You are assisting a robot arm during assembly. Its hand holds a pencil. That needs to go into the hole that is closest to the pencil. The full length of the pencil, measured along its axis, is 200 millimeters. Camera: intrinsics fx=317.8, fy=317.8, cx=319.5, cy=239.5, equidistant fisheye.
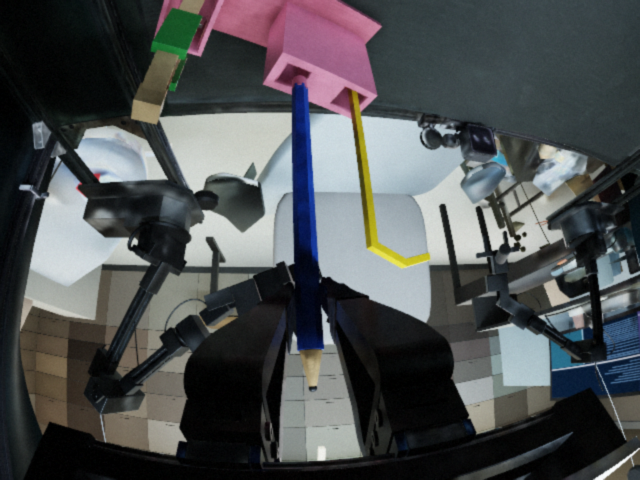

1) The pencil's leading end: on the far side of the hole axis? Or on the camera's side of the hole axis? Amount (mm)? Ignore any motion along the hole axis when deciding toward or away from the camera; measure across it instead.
camera's side, 0.4 mm
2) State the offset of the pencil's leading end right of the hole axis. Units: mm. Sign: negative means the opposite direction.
5.0
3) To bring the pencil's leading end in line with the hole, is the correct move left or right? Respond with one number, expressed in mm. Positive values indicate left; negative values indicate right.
5.0
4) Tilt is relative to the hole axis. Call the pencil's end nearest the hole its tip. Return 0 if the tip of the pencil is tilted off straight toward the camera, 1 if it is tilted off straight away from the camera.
1
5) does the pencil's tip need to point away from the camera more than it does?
no
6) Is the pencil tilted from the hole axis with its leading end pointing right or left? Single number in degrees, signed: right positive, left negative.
-1
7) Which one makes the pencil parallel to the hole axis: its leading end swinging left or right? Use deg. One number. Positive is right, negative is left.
1
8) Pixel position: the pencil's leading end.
(299, 80)
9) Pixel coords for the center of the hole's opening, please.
(292, 76)
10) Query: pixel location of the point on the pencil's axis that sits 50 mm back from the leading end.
(300, 124)
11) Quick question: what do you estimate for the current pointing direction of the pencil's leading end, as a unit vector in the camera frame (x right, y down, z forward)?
[-0.06, -0.89, 0.45]
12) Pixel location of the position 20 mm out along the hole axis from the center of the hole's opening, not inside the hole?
(292, 94)
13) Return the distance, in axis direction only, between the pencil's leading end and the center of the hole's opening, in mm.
4.6 mm
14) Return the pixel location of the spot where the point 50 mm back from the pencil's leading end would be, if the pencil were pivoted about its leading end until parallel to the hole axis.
(299, 130)
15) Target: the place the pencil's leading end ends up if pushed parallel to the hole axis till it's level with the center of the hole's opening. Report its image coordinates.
(299, 76)
